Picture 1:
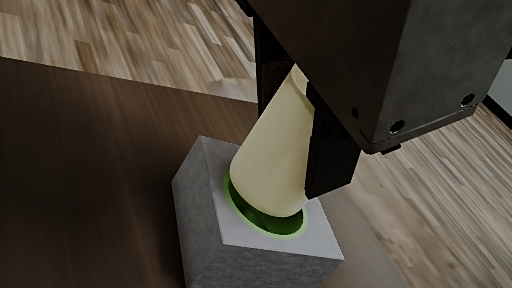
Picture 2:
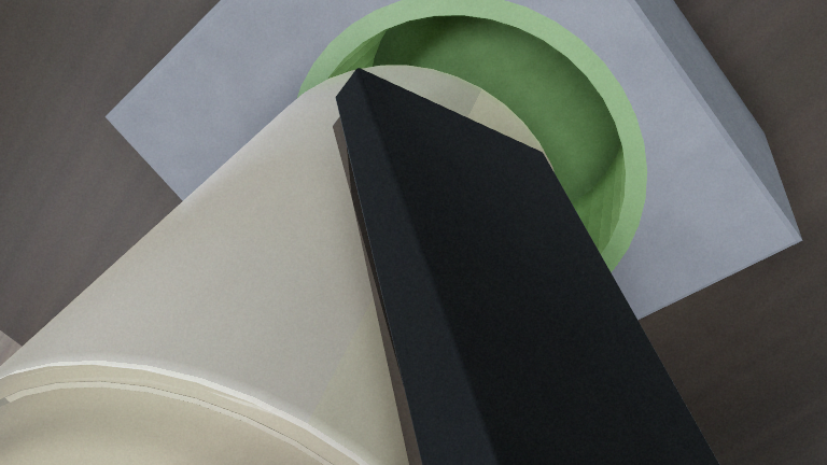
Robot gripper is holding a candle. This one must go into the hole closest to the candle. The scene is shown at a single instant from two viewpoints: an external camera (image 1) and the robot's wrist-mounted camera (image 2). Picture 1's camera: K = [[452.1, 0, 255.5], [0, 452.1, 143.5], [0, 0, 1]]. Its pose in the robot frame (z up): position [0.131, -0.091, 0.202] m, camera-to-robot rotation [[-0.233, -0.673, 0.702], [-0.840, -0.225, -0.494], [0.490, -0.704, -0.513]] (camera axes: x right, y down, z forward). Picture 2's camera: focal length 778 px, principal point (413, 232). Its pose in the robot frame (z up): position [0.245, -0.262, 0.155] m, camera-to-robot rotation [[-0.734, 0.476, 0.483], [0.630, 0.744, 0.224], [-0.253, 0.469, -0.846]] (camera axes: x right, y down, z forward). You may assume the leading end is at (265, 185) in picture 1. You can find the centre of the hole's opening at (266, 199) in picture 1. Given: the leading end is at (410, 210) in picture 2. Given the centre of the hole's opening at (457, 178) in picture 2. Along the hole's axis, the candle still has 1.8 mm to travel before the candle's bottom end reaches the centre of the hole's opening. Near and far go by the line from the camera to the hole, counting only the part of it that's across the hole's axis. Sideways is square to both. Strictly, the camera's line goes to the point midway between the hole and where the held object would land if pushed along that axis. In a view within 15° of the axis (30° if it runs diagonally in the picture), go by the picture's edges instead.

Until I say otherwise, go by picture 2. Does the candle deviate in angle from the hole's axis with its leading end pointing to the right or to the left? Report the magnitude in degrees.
Left, 1 degree
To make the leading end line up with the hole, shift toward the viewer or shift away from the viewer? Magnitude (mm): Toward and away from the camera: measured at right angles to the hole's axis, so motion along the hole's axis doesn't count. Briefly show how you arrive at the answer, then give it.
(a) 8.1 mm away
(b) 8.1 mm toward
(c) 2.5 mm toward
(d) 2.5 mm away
Picture 2: leading end at (410, 210), hole at (457, 178)
Picture 1: leading end at (265, 185), hole at (266, 199)
Let g be the gap along the axis, d the offset away from picture 2's camera, and s the offset to the right in picture 2
s ≈ -4.3 mm
In picture 2 it looks 8.0 mm out along the axis: 0.46 g + 0.89 d + 0.03 s = 8.0
In picture 1 it looks 5.7 mm out along the axis: 0.81 g + 0.23 d - 0.53 s = 5.7
Solving: g = 1.9 mm, d = 8.1 mm
Answer: b
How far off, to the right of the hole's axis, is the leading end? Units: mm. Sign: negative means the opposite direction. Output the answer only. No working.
-4.3
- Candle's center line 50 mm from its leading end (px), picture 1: (309, 125)
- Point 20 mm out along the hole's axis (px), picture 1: (284, 176)
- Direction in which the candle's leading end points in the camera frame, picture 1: [-0.48, 0.71, 0.52]
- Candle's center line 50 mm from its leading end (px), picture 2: (296, 420)
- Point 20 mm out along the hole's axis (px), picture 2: (428, 238)
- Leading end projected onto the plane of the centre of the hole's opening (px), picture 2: (413, 205)
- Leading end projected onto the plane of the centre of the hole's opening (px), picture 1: (263, 187)
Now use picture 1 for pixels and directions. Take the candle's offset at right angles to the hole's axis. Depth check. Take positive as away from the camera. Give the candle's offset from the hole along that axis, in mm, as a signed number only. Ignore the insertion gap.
+7.4
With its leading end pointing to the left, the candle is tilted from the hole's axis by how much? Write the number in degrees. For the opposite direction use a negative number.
-1
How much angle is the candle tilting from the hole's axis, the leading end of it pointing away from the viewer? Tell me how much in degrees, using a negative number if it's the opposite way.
+1
